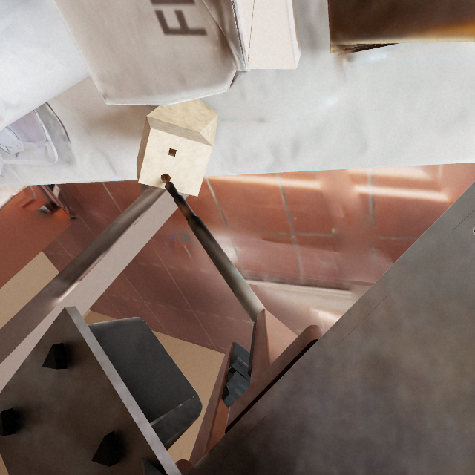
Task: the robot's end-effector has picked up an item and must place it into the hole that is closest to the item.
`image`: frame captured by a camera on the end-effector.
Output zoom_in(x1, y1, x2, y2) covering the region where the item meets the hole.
zoom_in(100, 130, 200, 230)
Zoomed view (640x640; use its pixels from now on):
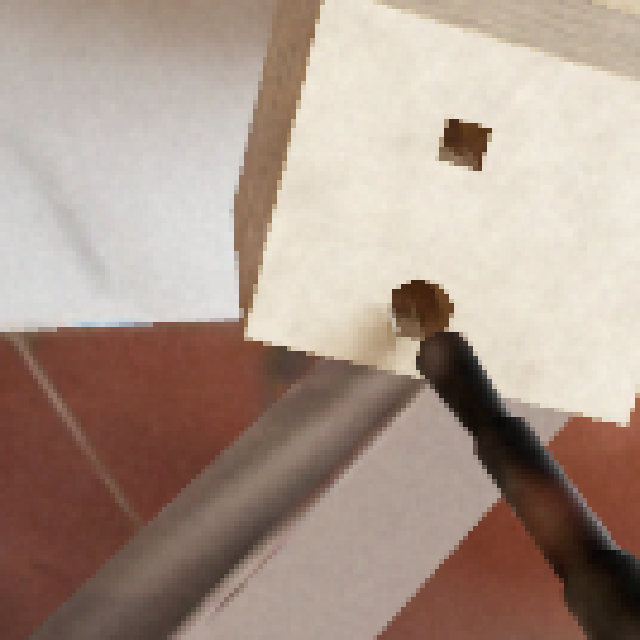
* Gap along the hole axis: 10.6 mm
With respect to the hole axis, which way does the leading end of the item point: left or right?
Left
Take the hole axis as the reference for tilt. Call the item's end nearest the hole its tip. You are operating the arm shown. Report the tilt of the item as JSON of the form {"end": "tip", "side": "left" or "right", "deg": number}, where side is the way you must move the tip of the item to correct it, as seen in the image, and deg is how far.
{"end": "tip", "side": "right", "deg": 10}
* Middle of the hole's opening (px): (420, 310)
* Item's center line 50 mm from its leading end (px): (617, 604)
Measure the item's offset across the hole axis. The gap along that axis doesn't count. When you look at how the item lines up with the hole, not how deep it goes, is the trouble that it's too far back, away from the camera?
Yes
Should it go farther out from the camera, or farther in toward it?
Farther in toward the camera, 1.7 mm.
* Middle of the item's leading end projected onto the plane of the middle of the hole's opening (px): (431, 322)
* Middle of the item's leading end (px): (440, 352)
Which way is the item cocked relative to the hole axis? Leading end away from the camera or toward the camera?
Toward
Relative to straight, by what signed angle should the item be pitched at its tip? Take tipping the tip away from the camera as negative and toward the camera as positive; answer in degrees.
-14°
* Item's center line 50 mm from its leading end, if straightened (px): (499, 533)
